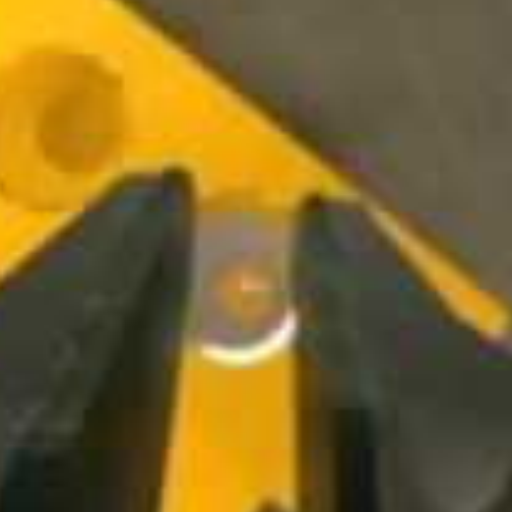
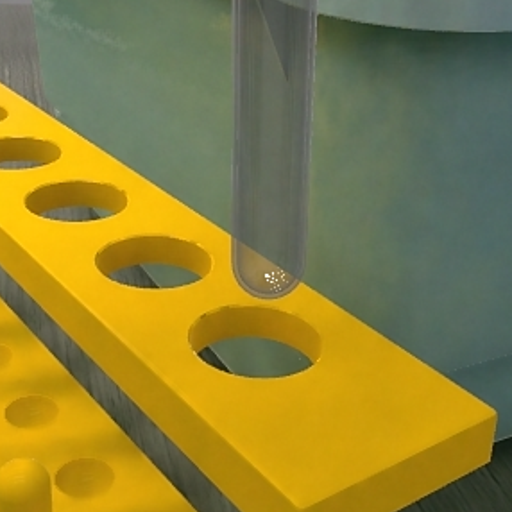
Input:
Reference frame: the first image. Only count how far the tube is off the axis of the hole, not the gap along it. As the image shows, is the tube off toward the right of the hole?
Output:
Yes
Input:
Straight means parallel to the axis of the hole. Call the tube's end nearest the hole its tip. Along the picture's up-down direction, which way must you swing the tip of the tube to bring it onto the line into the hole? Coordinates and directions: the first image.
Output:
Upward
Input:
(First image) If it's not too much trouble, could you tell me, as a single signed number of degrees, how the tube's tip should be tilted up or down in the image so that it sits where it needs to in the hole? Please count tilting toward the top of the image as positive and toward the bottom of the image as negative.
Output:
+5.0°
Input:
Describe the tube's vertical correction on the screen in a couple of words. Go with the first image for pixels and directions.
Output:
Move it up
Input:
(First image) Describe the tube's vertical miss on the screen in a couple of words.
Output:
Too far down
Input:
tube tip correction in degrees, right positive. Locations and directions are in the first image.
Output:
-4.3
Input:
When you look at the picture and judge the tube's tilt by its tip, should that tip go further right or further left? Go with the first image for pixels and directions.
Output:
The tip should go further left.
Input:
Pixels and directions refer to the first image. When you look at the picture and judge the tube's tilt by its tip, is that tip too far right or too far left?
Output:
The tip is too far right.
